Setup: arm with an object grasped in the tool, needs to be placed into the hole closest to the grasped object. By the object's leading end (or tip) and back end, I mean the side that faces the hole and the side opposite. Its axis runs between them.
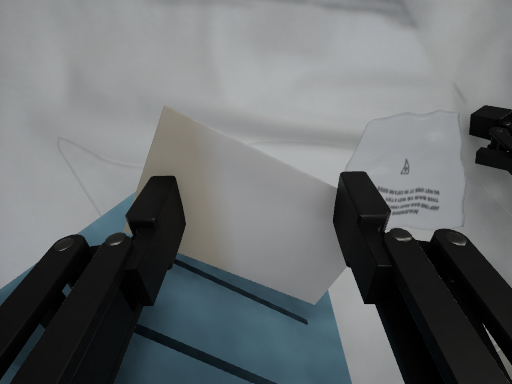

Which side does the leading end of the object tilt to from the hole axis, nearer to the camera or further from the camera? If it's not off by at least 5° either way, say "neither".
neither

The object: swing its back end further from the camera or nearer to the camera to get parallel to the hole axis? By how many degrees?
4° further

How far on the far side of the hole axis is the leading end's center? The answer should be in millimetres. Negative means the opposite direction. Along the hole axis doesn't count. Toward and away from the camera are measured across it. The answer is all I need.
-6

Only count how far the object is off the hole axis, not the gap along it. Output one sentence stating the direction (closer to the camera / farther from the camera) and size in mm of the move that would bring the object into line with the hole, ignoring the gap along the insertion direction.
Move it 6 mm farther from the camera.

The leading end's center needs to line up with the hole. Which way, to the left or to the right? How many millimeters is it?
2 mm right

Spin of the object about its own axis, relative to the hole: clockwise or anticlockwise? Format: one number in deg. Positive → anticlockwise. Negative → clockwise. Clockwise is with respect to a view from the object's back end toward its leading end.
5

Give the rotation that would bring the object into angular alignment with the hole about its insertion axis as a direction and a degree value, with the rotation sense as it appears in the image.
clockwise 5 deg

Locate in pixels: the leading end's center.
[225, 270]

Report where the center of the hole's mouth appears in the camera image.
[224, 283]

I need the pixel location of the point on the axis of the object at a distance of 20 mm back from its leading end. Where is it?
[249, 228]

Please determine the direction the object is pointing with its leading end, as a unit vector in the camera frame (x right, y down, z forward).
[-0.44, 0.80, 0.41]

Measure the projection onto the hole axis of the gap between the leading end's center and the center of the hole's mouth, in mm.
11

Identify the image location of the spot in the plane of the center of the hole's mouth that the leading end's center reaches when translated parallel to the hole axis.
[213, 290]

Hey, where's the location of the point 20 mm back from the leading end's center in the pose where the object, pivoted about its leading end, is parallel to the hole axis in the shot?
[250, 227]
